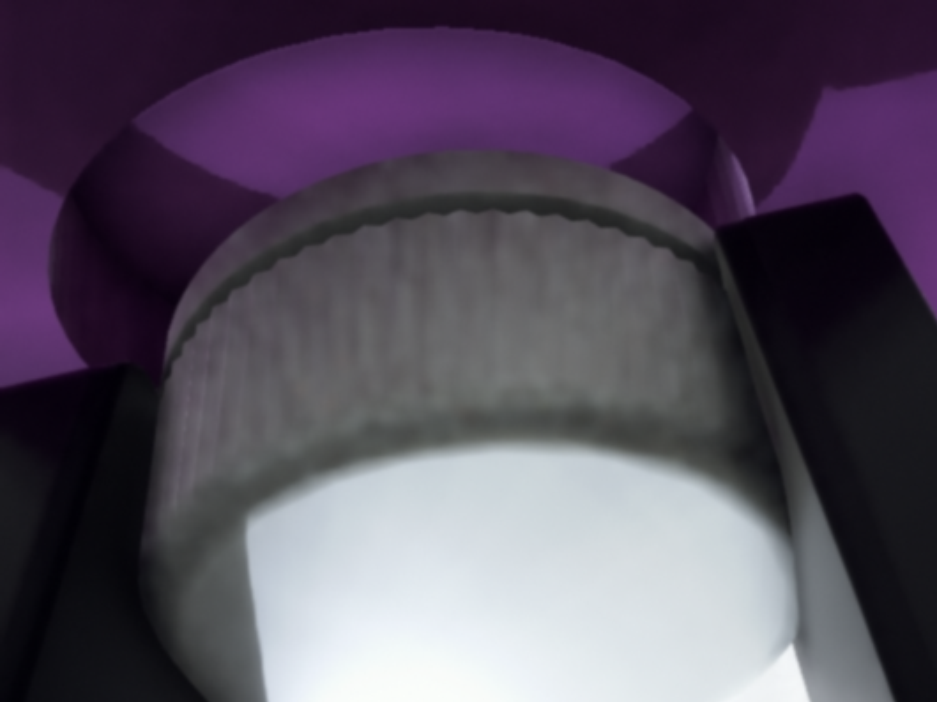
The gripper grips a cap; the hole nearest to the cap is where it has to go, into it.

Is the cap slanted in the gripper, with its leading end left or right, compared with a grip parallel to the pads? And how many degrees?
2° right
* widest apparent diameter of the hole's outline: 709 px
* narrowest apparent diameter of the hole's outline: 439 px

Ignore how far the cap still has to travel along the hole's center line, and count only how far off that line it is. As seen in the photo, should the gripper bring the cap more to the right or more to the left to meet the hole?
It should bring it more to the left.

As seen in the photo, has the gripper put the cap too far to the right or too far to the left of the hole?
It has put it too far to the right.
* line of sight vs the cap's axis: 47°

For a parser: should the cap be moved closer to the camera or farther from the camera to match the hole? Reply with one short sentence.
It should be moved closer to the camera.

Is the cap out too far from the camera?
Yes

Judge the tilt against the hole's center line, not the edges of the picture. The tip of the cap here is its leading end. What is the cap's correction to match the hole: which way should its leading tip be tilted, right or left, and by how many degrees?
Left, 3 degrees

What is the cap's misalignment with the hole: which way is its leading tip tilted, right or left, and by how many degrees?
Right, 3 degrees
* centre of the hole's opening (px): x=418, y=299
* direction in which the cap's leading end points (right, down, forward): [-0.10, -0.75, 0.65]

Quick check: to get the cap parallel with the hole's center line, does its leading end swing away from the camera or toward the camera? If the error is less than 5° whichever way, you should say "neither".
toward

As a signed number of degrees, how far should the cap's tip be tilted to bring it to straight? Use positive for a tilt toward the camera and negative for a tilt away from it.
+10°
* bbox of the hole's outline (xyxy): [48, 28, 754, 469]
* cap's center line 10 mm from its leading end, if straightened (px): x=497, y=567
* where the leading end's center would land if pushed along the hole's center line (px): x=461, y=303
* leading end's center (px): x=473, y=391
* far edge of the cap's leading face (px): x=488, y=561
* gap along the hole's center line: 5.7 mm
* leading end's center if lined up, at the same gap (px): x=428, y=388
